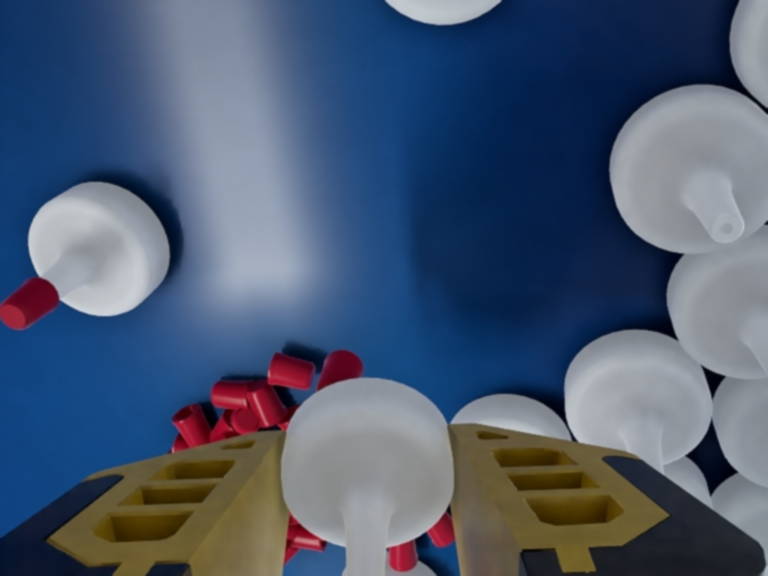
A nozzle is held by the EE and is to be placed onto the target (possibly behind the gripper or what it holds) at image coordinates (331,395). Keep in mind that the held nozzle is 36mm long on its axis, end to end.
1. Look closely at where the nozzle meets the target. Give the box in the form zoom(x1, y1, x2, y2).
zoom(180, 286, 470, 576)
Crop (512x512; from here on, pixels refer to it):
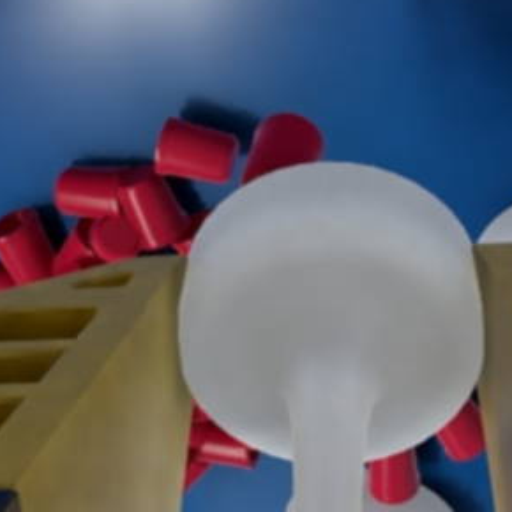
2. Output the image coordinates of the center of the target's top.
(267, 192)
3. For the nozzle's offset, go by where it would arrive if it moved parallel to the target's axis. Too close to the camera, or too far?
Too far.
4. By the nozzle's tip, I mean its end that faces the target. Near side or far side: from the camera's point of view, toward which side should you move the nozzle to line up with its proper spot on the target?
Near side
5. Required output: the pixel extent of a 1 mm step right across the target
8.9
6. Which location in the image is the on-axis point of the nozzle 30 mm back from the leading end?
(327, 496)
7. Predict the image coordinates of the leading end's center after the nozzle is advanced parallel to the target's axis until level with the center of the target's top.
(343, 251)
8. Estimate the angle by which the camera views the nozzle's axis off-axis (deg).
38°
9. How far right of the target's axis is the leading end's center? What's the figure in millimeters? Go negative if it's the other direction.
+10.4
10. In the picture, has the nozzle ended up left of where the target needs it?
No
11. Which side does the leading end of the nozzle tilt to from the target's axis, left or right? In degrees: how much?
Left, 11°
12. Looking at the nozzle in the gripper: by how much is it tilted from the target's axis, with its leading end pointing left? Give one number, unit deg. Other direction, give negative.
+11
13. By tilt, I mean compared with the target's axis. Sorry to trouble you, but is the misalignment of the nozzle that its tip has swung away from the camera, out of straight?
Yes
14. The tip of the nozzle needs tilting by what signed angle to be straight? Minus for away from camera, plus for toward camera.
+4°
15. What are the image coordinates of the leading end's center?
(332, 284)
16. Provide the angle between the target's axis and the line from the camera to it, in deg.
38°
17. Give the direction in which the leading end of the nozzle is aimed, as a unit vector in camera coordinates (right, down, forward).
[0.00, -0.44, 0.90]
